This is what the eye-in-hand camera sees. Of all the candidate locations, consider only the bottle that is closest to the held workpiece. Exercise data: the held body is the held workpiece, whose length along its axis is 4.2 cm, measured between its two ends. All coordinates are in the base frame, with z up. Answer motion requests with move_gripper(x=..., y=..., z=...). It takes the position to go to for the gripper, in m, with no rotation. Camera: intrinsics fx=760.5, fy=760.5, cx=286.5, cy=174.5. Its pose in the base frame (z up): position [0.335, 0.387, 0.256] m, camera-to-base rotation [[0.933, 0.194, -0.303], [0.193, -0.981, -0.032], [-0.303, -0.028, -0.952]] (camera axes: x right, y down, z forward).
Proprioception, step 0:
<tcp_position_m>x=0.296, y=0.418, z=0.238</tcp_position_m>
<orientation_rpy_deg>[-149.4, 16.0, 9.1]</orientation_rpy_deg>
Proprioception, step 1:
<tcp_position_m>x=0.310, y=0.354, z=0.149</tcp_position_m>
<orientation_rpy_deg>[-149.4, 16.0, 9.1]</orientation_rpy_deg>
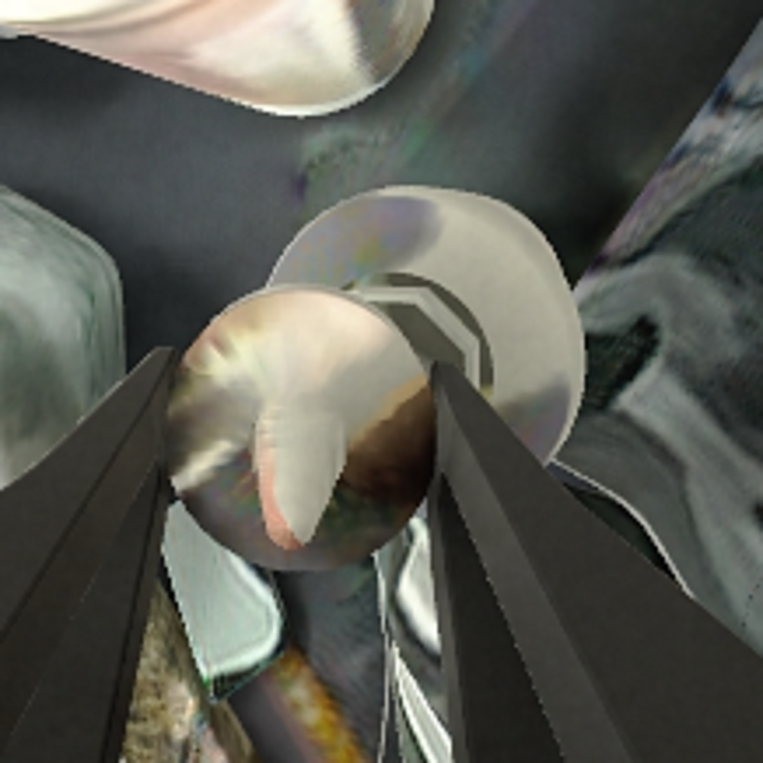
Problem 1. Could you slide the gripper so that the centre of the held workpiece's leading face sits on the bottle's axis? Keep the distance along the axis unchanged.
move_gripper(x=0.319, y=0.357, z=0.149)
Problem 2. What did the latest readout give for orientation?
[-149.4, 16.0, 9.1]
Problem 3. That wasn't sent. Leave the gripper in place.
move_gripper(x=0.310, y=0.354, z=0.149)
